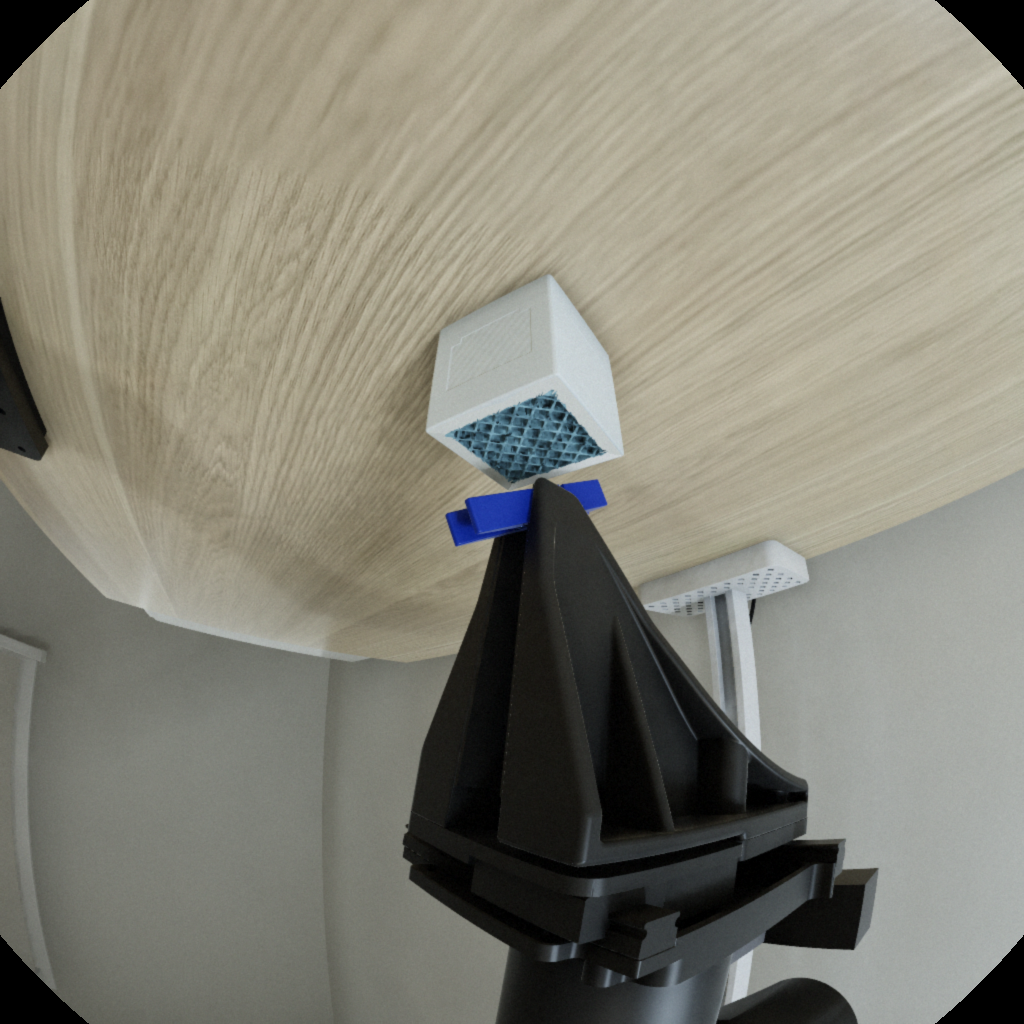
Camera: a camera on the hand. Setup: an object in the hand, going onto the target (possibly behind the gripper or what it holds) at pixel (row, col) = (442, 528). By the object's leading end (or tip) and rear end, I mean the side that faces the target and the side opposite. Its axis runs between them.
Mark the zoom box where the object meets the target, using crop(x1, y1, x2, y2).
crop(370, 350, 690, 670)
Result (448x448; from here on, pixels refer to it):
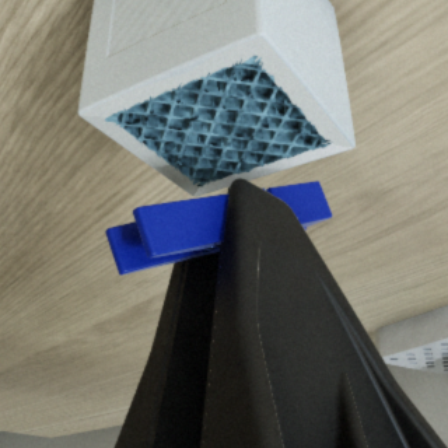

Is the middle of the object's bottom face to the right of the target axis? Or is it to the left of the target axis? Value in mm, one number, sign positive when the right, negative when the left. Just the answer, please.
0

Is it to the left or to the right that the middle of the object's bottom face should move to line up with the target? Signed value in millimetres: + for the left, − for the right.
0

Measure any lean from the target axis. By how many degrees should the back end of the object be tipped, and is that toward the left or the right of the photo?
19°, toward the left.

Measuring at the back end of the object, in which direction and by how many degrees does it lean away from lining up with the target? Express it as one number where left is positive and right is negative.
-19°

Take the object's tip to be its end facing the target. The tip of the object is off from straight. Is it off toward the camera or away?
toward

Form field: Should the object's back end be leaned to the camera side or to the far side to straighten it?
The back end should be leaned 16° to the camera side.

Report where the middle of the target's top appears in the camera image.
[222, 130]

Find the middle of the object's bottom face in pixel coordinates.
[224, 200]

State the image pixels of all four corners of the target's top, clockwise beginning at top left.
[72, 113], [264, 30], [359, 148], [193, 199]

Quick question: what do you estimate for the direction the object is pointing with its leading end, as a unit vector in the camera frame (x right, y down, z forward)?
[-0.33, -0.93, 0.17]

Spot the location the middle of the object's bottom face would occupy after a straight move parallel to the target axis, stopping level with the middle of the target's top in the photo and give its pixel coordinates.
[223, 130]
